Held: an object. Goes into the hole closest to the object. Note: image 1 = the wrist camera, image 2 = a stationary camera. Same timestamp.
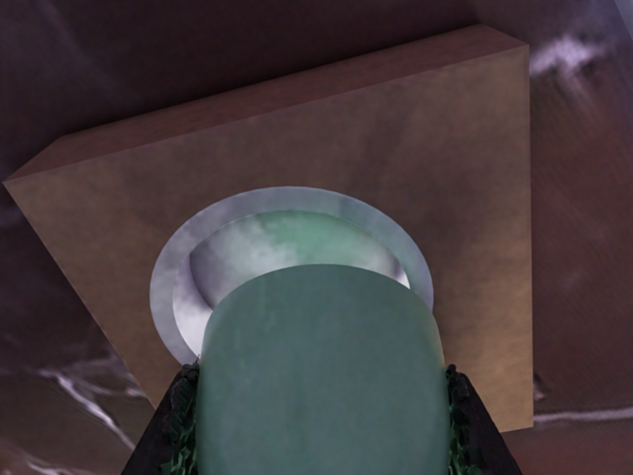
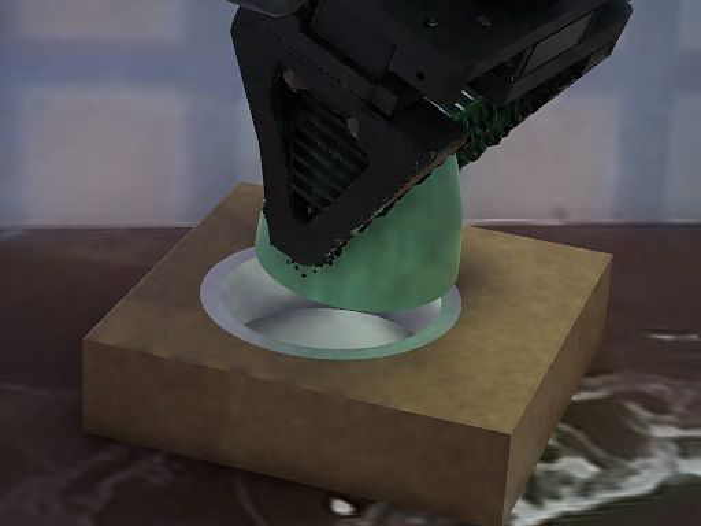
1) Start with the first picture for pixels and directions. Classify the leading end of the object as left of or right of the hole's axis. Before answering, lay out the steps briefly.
Leading end at [321, 351], hole at [292, 313]
Gap along the axis ≈ 11.1 mm
Pushed straight in, it lands at [320, 322]
Its miss has a component of 27.2 px right
Scale that way ≈ 3.58 px/mm
Offset = 27.2 / 3.58 = 7.6 mm
Answer: right
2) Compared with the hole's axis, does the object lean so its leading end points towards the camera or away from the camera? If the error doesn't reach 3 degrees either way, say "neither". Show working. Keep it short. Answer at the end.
Leading end at [321, 351]
30 mm back along its center line: [322, 465]
If it were straight, that would be at [325, 457]
The difference has a component of 8.7 px away from the camera
At about 2.86 px/mm, that's 8.7 / 2.86 = 3.0 mm
Its tail end leans asin(3.0 / 30) = 6° that way, so its leading end points towards the camera
Answer: towards
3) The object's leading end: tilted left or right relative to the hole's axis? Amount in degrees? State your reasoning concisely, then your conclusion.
Leading end at [321, 351]
30 mm back along its center line: [322, 465]
If it were straight, that would be at [325, 457]
The difference has a component of 2.5 px left
At about 4.79 px/mm, that's 2.5 / 4.79 = 0.5 mm
Its tail end leans asin(0.5 / 30) = 1° that way, so its leading end points right
Answer: right, 1 degree
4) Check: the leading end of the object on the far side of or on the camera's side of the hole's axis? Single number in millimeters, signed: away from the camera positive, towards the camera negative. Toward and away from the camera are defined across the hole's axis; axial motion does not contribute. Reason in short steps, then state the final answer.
The first picture: leading end at [321, 351], hole at [292, 313]
The second picture: leading end at [356, 256], hole at [331, 295]
Let g be the gap along the axis, d the offset away from the first picture's camera, and s the offset to the right in the first picture
s ≈ 7.6 mm
In the first picture it looks 9.6 mm out along the axis: 0.66 g + 0.75 d - 0.03 s = 9.6
In the second picture it looks 11.9 mm out along the axis: 0.89 g - 0.25 d + 0.39 s = 11.9
Solving: g = 11.0 mm, d = 3.4 mm
Answer: 3.4
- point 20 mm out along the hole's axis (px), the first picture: [291, 368]
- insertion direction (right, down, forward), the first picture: [-0.02, -0.53, 0.85]
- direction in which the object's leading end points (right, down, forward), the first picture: [0.00, -0.61, 0.79]
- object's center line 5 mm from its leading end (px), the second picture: [358, 242]
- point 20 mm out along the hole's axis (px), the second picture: [334, 234]
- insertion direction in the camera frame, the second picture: [-0.05, 0.89, 0.45]
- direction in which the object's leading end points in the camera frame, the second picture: [-0.13, 0.85, 0.51]
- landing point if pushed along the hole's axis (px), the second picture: [354, 289]
